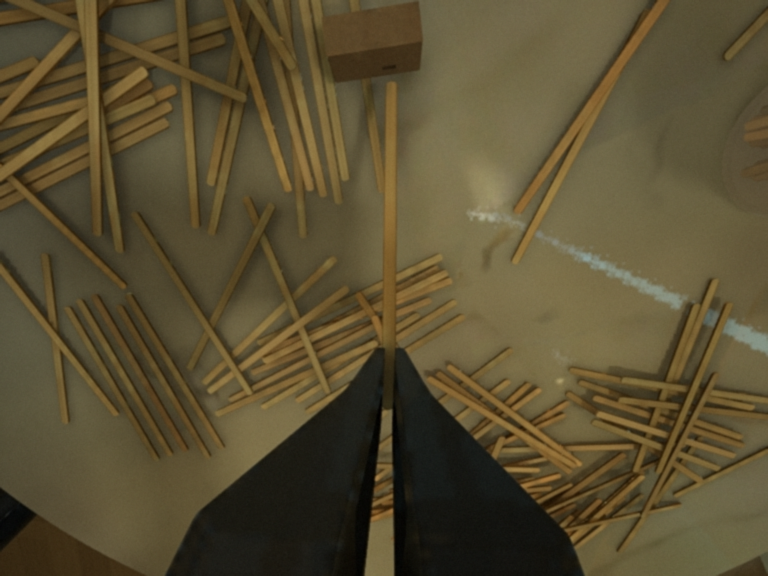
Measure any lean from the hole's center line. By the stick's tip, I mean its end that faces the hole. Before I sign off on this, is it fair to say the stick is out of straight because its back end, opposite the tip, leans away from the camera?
No

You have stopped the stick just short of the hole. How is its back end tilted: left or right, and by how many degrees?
Left, 6°

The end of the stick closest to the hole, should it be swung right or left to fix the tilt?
It should be swung left.

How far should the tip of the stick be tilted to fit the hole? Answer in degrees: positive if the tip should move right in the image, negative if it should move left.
-6°
